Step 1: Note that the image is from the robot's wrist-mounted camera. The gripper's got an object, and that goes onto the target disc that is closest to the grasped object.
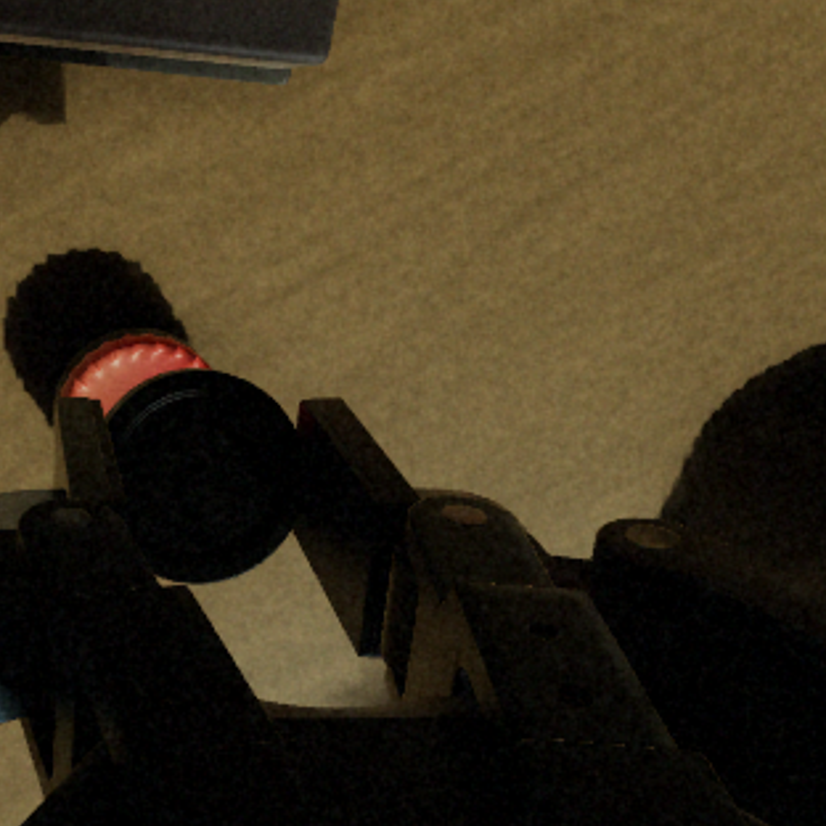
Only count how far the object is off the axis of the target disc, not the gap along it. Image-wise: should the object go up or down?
Down

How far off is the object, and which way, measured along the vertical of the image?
4.2 mm toward the top

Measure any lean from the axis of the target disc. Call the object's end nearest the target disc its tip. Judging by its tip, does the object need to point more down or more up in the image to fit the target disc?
up

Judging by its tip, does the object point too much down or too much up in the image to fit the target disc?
down
